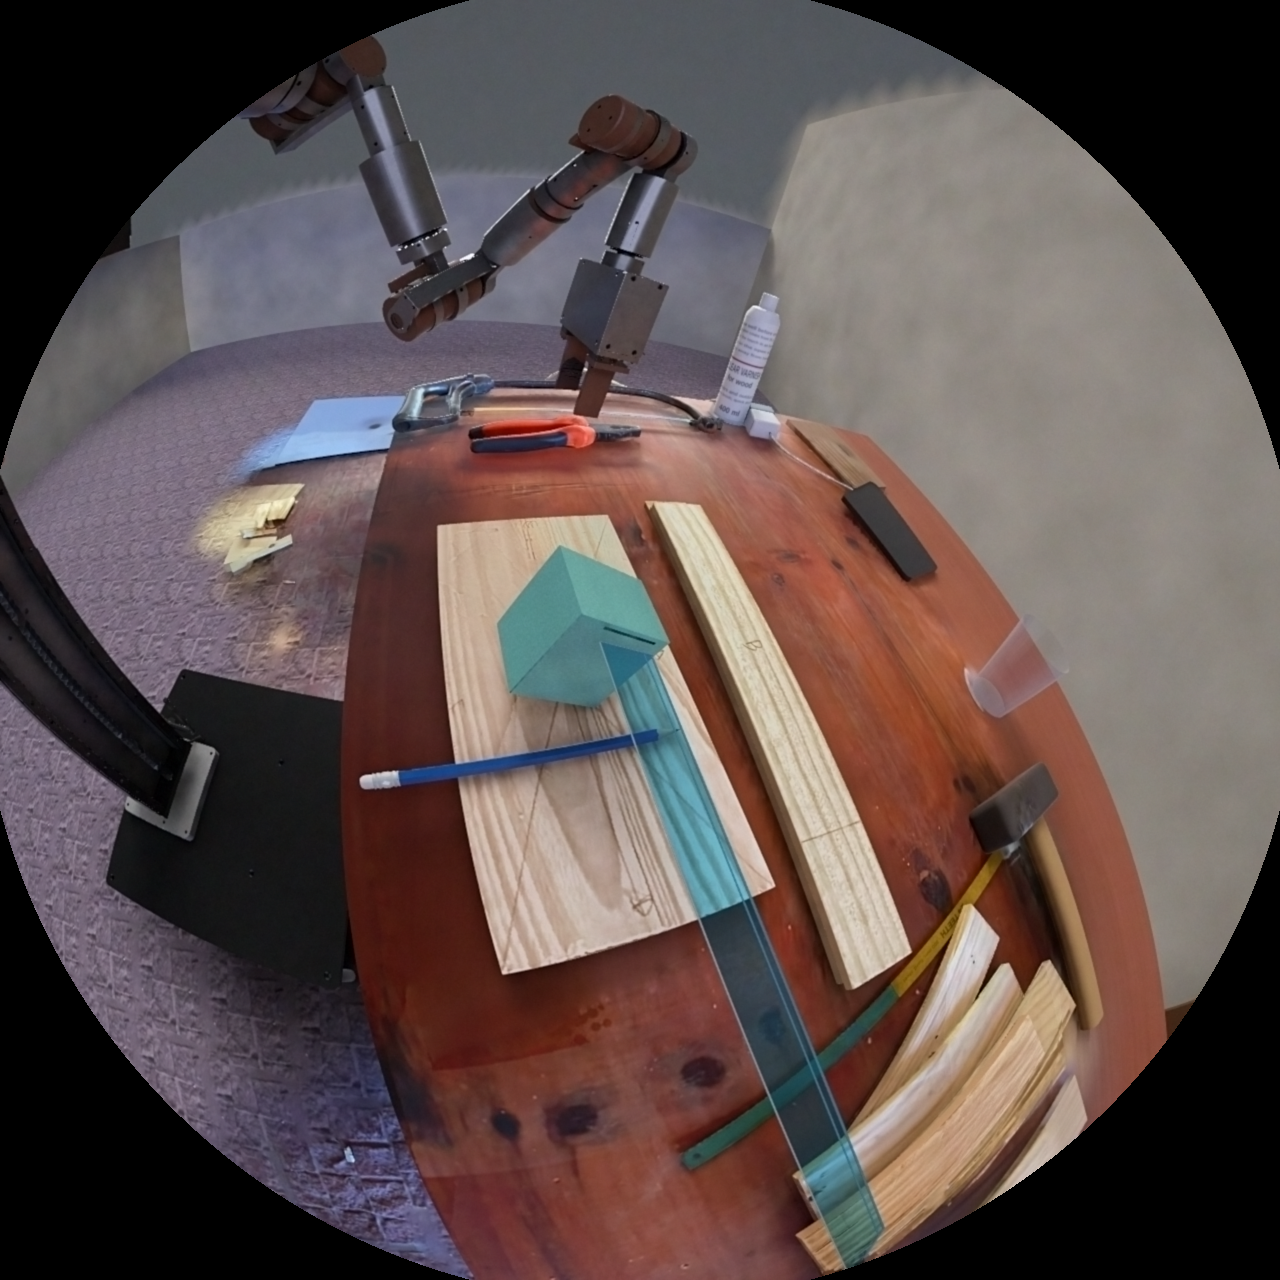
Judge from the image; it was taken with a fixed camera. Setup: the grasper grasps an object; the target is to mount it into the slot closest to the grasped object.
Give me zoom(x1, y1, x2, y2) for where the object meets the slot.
zoom(480, 500, 840, 860)
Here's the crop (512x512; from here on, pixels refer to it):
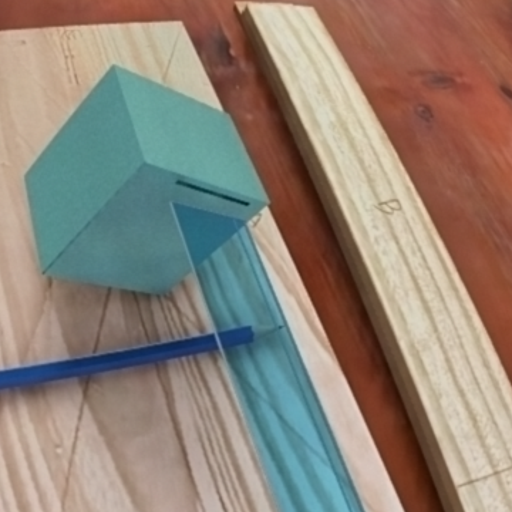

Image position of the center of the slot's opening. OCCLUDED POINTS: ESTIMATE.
(214, 193)

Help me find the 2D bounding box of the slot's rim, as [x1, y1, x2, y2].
[174, 179, 251, 206]

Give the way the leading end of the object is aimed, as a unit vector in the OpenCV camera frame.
[-0.31, -0.77, 0.56]

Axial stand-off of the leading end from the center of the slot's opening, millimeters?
3.8 mm

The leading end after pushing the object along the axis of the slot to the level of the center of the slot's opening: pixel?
(205, 201)

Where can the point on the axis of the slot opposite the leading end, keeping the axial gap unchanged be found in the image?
(218, 202)

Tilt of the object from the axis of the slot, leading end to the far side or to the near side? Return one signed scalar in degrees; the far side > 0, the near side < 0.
0

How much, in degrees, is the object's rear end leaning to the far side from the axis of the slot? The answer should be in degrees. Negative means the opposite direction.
0

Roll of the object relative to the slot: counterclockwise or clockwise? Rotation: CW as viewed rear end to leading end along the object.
counterclockwise

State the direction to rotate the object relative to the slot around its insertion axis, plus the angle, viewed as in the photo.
clockwise, 2°

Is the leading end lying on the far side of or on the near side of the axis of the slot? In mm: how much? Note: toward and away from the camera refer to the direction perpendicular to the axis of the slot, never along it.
far side, 2.3 mm

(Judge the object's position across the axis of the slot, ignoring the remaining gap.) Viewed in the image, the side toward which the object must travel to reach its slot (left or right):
Right

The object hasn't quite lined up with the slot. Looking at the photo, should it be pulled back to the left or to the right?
It should be pulled back to the right.
